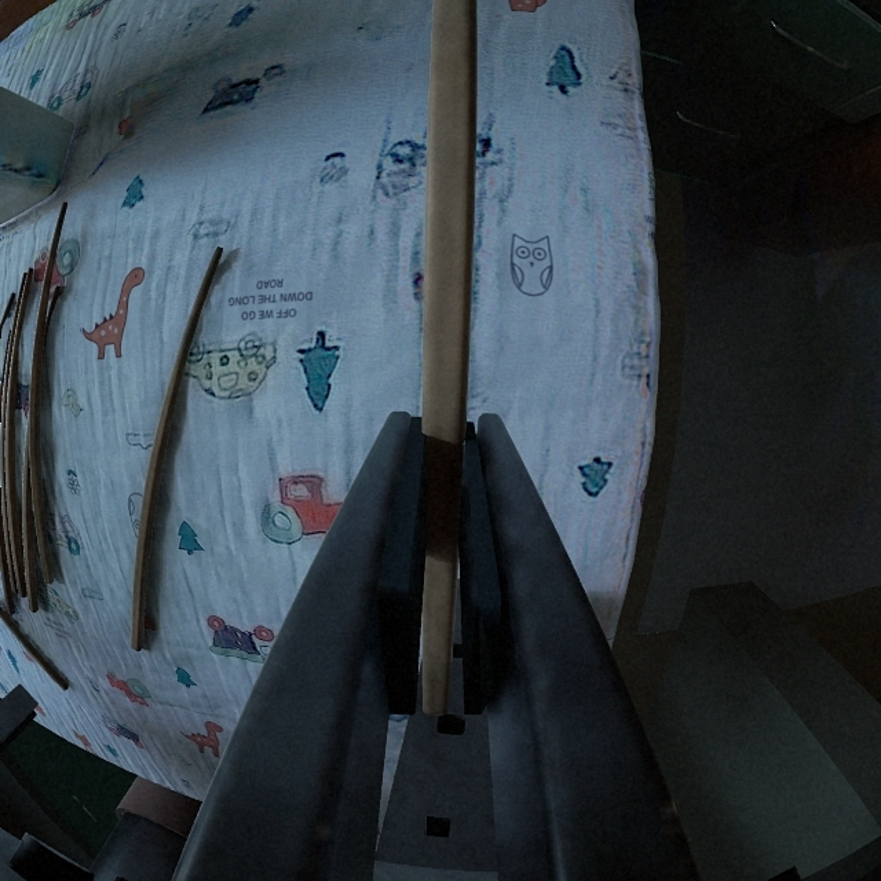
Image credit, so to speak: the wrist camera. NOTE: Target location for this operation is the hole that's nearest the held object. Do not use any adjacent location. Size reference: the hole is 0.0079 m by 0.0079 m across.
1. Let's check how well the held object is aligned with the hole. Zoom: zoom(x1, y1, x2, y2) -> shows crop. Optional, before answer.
zoom(360, 630, 500, 770)
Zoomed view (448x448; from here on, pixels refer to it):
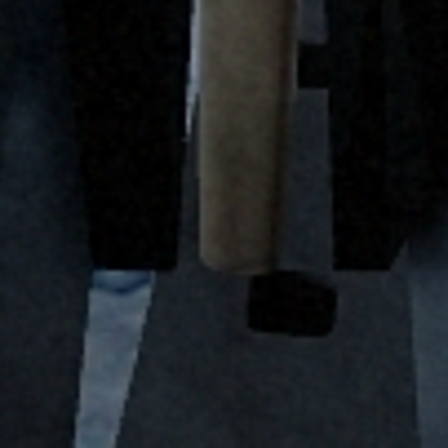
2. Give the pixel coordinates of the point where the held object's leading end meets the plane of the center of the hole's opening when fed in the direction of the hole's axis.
[241, 282]
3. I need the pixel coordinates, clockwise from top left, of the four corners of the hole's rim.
[252, 267], [339, 274], [333, 338], [242, 330]
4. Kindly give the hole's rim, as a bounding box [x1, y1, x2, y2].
[242, 267, 339, 338]
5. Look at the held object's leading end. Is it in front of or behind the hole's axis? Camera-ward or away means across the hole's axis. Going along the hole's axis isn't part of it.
behind
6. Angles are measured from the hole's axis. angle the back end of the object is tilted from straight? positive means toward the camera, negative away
+13°
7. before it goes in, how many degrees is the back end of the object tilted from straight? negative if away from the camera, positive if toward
+13°
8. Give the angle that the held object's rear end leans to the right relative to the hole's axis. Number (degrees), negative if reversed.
0
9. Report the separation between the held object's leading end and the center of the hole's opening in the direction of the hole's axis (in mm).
4.6 mm
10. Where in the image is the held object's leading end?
[242, 250]
